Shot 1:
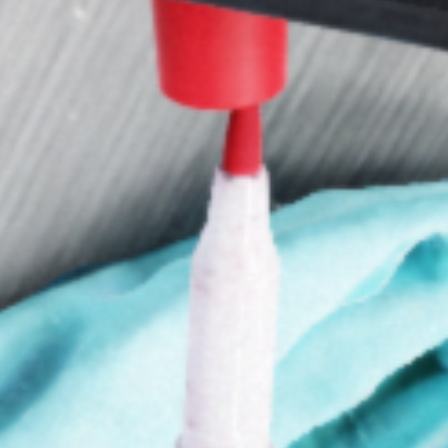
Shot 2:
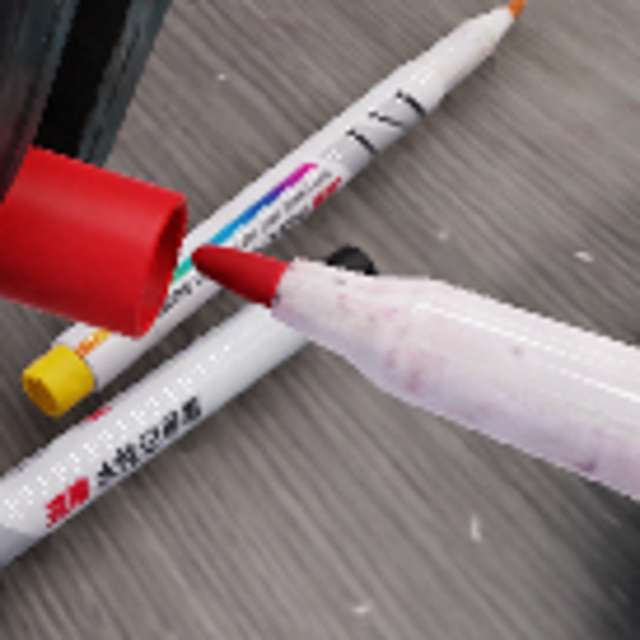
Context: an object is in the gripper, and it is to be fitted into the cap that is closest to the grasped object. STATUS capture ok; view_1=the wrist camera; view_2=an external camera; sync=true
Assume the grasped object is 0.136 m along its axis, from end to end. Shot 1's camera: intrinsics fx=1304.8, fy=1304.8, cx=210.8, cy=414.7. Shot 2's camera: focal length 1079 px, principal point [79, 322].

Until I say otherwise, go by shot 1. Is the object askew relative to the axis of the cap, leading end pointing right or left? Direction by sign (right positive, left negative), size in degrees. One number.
5

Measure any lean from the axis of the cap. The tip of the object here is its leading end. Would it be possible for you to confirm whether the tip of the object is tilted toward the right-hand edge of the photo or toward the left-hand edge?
It is tilted toward the right-hand edge.

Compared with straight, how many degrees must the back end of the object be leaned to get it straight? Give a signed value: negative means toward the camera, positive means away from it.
+7°

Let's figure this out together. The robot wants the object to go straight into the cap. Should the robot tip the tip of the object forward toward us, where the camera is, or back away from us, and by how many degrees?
Forward toward us, 7 degrees.
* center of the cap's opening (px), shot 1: [222, 83]
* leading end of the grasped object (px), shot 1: [246, 90]
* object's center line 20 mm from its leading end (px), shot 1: [233, 300]
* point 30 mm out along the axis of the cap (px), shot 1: [233, 371]
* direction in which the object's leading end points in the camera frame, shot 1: [0.05, -0.85, -0.52]
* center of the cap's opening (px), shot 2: [163, 269]
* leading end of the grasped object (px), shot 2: [192, 253]
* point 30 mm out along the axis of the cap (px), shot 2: [606, 409]
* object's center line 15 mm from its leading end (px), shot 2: [394, 331]
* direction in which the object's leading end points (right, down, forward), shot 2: [-0.86, -0.36, 0.37]
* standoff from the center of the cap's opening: 1 mm
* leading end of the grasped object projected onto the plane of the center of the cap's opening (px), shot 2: [174, 248]
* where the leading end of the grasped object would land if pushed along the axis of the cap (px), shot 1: [246, 74]
